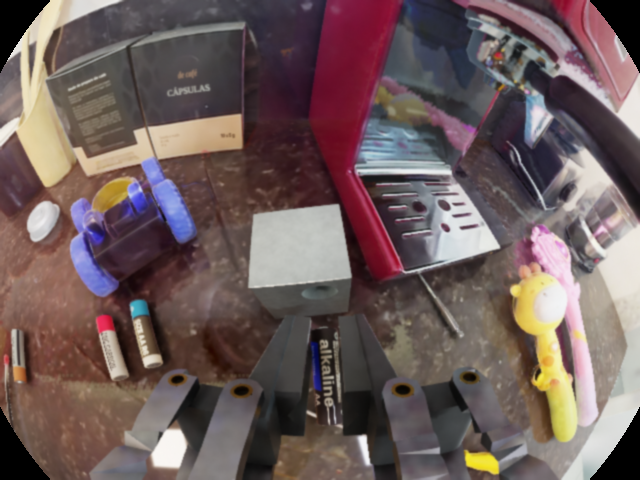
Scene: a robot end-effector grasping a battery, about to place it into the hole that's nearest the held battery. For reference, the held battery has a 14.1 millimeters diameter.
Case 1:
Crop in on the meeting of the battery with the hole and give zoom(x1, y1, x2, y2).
zoom(200, 260, 400, 460)
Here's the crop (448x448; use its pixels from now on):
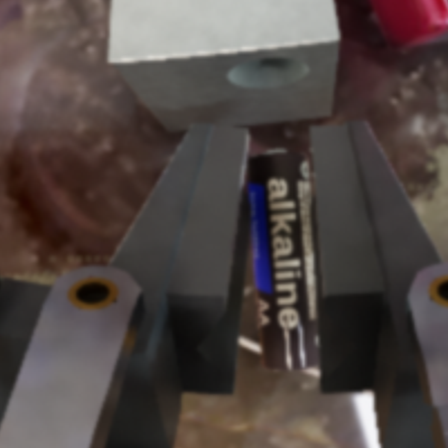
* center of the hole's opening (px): x=267, y=74
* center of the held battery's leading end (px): x=276, y=151
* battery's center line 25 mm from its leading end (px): x=285, y=258
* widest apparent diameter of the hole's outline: 81 px
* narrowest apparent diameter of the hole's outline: 29 px
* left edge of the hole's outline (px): x=227, y=77
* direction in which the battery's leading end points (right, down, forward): [-0.08, -0.87, 0.49]
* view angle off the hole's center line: 68 deg
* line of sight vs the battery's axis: 81 deg
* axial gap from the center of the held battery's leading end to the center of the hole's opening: 19.6 mm
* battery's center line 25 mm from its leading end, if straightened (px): x=287, y=258
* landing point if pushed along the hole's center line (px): x=268, y=73

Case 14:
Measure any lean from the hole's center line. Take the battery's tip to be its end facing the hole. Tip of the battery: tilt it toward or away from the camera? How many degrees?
Away, 4°

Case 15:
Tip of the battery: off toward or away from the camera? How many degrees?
Toward, 4°

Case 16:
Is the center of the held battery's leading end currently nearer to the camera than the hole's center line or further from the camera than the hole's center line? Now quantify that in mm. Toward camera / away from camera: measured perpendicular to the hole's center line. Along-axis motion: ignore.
0.4 mm nearer
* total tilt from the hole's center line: 4 deg
